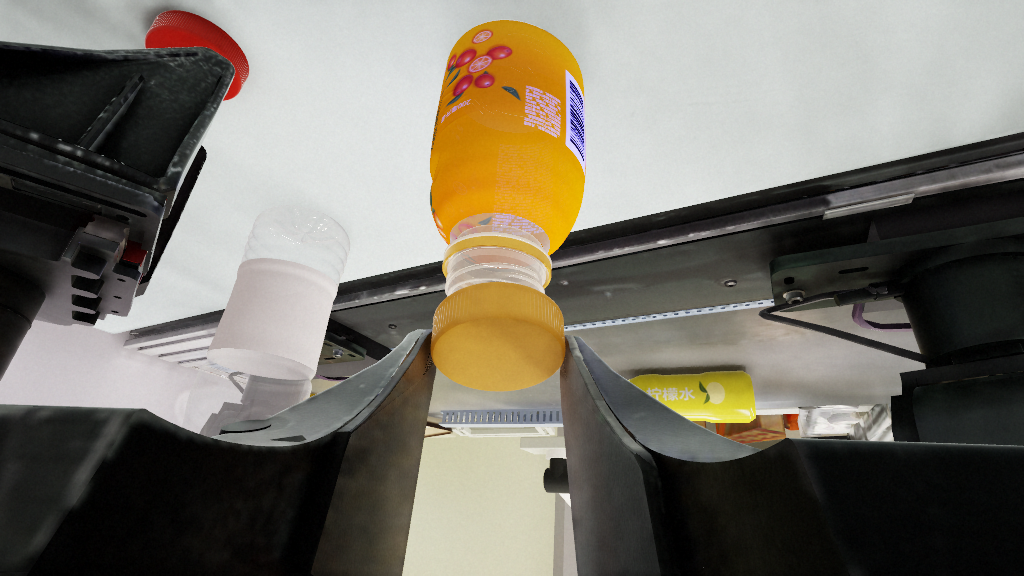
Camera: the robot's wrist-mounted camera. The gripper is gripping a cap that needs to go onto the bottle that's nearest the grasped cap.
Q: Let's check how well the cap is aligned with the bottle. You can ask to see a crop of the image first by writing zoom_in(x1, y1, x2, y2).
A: zoom_in(390, 200, 650, 460)
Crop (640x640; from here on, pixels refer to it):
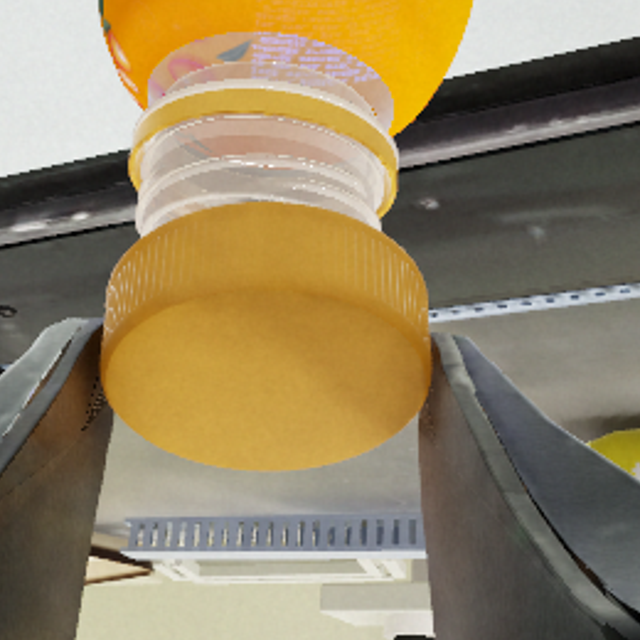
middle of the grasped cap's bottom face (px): (267, 310)
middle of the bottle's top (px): (255, 250)
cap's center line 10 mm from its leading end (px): (266, 377)
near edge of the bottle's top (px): (260, 195)
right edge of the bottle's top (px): (371, 261)
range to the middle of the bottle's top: 16.6 cm
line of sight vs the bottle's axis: 65 degrees
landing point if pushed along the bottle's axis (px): (278, 195)

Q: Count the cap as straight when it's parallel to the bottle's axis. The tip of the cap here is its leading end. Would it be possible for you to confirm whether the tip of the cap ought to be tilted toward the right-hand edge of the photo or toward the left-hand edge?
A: It ought to be tilted toward the right-hand edge.

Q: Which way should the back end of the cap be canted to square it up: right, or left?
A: It should be canted left.

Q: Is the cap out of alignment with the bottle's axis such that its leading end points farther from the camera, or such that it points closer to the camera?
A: farther

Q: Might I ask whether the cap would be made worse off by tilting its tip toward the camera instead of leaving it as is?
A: No

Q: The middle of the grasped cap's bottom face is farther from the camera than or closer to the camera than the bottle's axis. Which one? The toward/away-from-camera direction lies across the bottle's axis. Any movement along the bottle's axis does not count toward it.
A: closer
